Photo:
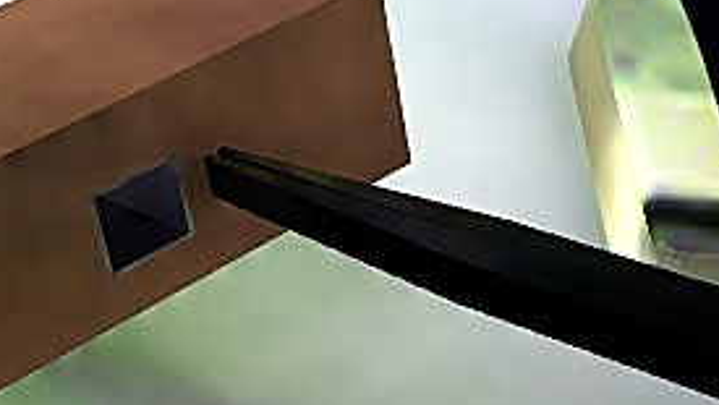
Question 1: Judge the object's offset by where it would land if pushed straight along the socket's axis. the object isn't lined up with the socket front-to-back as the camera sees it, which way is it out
back, away from the camera

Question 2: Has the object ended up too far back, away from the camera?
Yes

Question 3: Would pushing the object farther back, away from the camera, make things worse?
Yes

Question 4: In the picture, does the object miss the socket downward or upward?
It misses upward in the picture.

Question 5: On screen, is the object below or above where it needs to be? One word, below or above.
above

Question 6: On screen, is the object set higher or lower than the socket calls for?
higher
